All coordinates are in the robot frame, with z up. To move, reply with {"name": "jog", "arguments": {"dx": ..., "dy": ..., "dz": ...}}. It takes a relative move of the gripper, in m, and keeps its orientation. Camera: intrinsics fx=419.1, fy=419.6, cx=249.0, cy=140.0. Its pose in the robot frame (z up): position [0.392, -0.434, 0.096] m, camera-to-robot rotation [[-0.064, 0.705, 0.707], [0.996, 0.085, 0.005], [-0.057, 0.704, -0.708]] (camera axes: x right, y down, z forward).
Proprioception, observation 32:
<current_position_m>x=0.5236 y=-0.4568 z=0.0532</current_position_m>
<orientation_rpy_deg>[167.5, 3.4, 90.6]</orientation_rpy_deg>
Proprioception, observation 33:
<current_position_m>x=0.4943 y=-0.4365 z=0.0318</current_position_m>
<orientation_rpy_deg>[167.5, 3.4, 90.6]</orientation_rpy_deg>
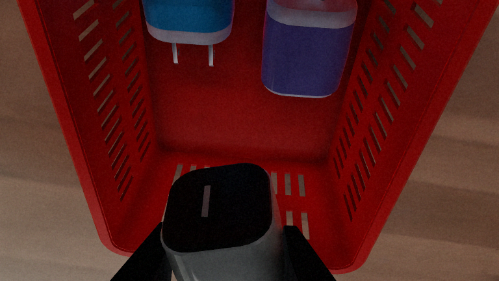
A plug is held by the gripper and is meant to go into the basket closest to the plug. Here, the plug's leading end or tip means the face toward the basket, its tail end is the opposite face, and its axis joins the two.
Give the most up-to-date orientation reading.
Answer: [167.5, 3.4, 90.6]
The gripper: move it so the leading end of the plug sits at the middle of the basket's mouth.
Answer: {"name": "jog", "arguments": {"dx": -0.0093, "dy": 0.0013, "dz": -0.0121}}
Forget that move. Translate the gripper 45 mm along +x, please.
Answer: {"name": "jog", "arguments": {"dx": 0.0450, "dy": 0.0000, "dz": 0.0000}}
